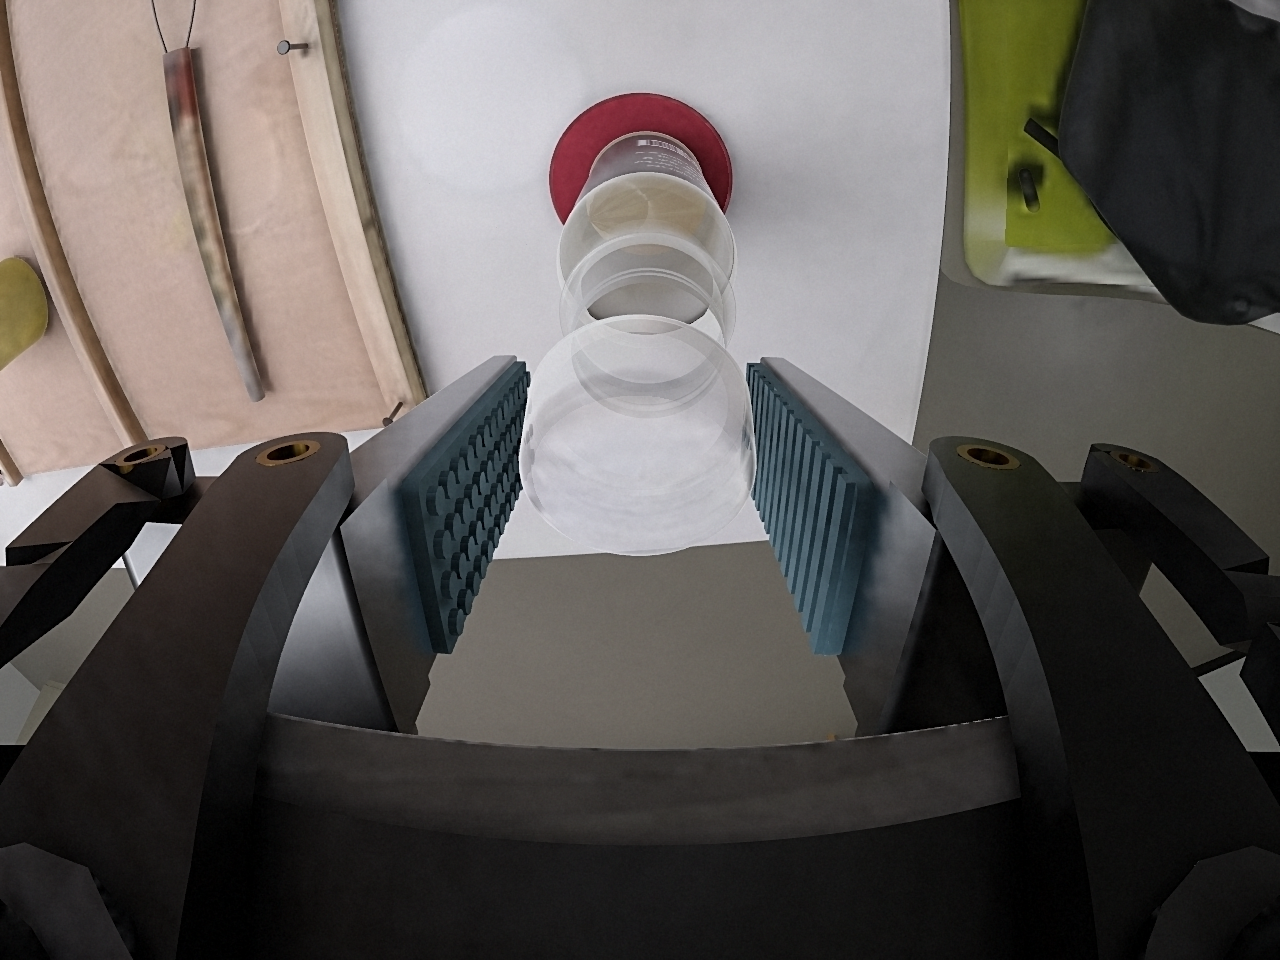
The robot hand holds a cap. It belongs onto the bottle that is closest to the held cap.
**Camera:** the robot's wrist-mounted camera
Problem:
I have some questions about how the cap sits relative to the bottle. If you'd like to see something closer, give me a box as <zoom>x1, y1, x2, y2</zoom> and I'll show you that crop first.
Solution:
<zoom>480, 180, 850, 550</zoom>
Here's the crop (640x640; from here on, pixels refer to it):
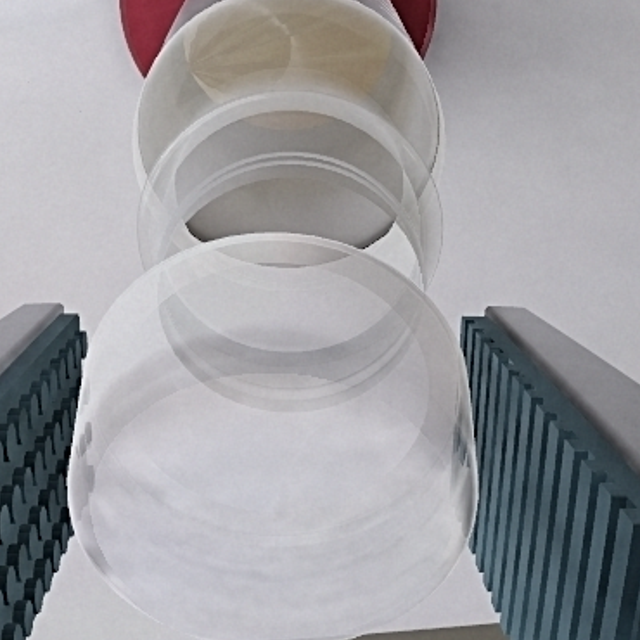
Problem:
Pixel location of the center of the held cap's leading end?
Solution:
(275, 398)
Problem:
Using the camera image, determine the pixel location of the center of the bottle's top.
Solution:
(290, 290)
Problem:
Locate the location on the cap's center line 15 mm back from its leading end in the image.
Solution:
(272, 487)
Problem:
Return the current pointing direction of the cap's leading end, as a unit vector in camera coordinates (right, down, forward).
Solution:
[0.01, -0.68, 0.73]
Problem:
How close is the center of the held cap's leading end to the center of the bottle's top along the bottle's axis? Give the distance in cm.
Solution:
1.7 cm
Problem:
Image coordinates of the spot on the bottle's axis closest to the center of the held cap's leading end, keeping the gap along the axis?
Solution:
(291, 363)
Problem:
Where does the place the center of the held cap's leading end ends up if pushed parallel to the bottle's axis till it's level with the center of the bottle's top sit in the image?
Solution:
(276, 322)
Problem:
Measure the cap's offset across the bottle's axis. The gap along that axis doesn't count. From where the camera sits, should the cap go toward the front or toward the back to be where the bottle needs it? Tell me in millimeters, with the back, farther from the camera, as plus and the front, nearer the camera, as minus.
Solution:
-4 mm
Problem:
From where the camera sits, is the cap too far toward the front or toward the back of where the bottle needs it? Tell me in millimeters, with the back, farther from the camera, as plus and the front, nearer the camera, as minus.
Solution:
+4 mm
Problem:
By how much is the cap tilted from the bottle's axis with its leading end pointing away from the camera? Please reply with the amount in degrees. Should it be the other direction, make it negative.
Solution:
-3
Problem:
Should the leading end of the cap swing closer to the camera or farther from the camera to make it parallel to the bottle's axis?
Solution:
farther
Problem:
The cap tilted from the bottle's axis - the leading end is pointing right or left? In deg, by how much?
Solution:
0 deg
